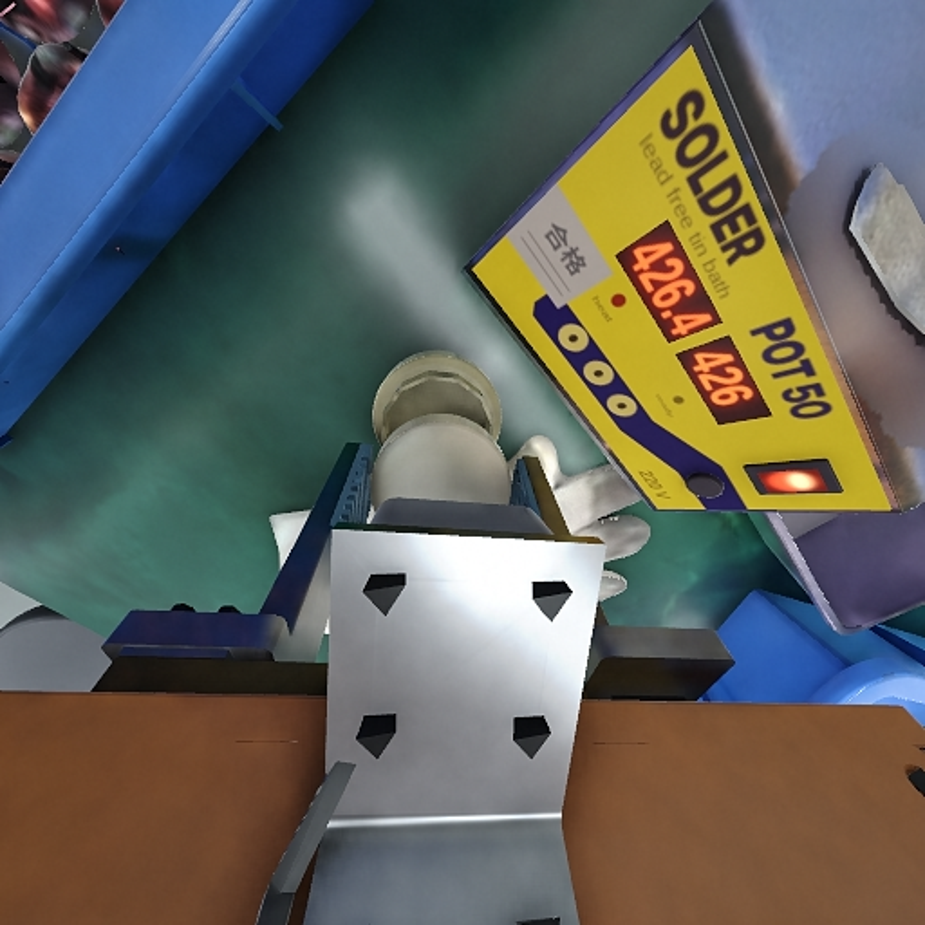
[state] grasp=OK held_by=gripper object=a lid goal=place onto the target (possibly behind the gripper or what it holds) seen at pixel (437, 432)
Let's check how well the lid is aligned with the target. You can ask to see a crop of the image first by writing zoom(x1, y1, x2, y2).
zoom(300, 360, 550, 610)
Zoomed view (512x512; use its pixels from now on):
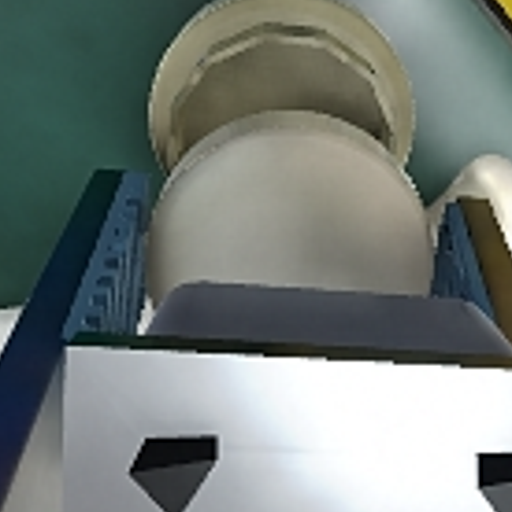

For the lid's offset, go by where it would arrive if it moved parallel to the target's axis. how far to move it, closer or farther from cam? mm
closer, 16.0 mm

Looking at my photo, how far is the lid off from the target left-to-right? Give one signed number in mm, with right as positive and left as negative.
+1.3 mm

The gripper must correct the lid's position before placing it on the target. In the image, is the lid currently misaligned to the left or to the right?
To the right
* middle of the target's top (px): [283, 149]
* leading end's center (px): [289, 240]
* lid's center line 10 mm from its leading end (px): [290, 259]
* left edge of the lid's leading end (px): [154, 240]
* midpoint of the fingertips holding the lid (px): [291, 239]
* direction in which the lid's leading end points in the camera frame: [-0.07, -0.31, 0.95]
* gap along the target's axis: 8.7 mm
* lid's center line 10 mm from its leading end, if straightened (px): [289, 263]
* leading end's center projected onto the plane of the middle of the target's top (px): [289, 222]
